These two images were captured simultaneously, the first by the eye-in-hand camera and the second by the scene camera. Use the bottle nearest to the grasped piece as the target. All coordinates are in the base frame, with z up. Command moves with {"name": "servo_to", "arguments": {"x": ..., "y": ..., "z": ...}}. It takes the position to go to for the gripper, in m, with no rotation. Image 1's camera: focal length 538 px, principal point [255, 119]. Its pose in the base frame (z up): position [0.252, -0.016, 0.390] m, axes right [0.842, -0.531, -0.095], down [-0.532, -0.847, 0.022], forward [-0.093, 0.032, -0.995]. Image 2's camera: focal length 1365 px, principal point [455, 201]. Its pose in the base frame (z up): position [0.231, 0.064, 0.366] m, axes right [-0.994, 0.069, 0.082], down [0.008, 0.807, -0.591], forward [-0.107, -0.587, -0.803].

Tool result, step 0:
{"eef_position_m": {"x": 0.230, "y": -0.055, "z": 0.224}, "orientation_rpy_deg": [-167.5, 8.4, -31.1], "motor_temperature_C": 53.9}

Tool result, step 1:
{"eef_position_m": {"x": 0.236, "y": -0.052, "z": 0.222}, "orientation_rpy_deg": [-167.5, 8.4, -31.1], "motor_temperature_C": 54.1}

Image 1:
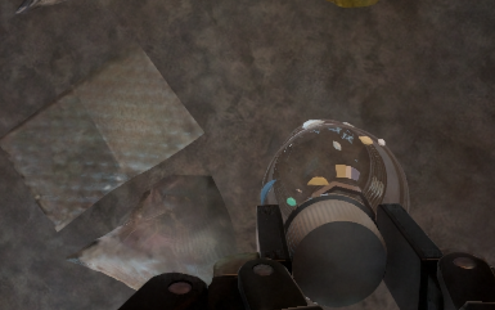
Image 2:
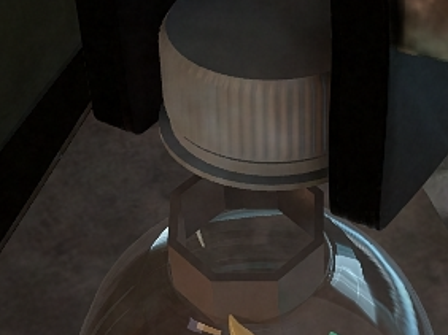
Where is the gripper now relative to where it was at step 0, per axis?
{"x": 0.006, "y": 0.003, "z": -0.002}

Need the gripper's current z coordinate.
0.222 m
